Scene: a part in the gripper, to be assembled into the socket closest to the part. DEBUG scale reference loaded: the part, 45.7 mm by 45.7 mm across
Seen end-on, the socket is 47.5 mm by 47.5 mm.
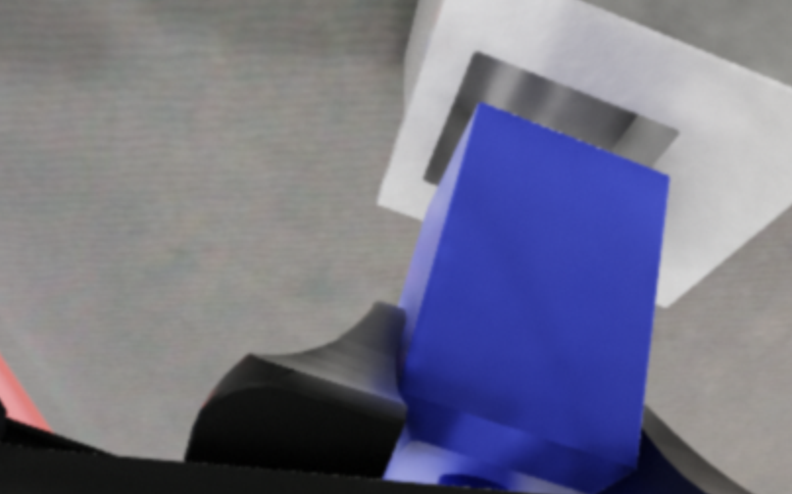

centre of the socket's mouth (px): (539, 158)
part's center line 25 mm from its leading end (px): (520, 275)
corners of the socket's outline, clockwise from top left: (474, 49), (681, 131), (588, 241), (421, 180)
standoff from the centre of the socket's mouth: 3 mm
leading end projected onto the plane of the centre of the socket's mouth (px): (541, 178)
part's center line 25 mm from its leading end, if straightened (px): (520, 275)
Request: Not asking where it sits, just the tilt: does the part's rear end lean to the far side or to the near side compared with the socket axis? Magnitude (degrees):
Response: 1° to the far side
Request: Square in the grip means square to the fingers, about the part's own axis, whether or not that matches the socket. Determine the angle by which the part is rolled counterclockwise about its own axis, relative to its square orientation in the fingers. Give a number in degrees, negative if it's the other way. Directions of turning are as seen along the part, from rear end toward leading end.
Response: -1
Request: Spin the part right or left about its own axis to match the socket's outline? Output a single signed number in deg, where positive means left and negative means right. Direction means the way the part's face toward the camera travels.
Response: 1
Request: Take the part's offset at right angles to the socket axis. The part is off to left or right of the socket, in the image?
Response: Right
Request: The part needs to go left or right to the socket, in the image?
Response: Left
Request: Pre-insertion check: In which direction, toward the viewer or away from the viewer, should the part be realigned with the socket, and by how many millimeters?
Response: Toward the viewer, 7 mm
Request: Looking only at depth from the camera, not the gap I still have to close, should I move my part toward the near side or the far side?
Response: Toward the near side.
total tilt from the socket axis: 1°
